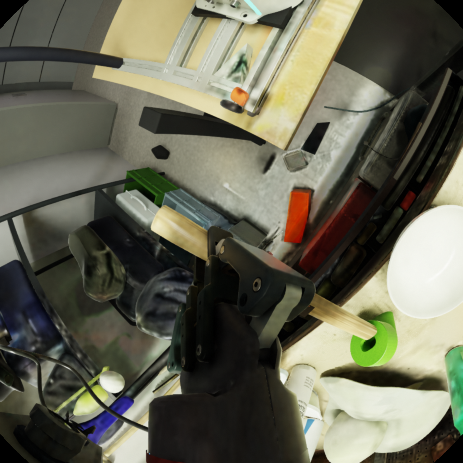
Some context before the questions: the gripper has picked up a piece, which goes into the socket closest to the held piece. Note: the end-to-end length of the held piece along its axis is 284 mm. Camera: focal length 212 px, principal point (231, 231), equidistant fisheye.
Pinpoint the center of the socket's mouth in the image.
(367, 343)
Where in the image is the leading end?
(370, 332)
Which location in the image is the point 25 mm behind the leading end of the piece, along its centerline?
(360, 328)
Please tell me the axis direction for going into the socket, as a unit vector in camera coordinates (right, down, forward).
[0.91, 0.37, 0.20]
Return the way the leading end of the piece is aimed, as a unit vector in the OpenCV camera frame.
[0.85, 0.51, 0.15]
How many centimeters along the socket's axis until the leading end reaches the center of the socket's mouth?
Unclear from this far: roughly 0.10 to 3.30 cm. A closer look would help.
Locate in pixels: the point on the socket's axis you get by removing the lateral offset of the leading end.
(365, 343)
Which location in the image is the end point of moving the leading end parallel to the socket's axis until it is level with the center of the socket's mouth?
(372, 333)
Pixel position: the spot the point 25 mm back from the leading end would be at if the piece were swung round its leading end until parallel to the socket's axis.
(359, 331)
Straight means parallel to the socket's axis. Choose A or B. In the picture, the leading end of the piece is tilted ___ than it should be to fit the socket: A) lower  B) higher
A
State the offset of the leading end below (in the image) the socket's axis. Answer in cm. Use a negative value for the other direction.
-1.40
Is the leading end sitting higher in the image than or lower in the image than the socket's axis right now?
higher
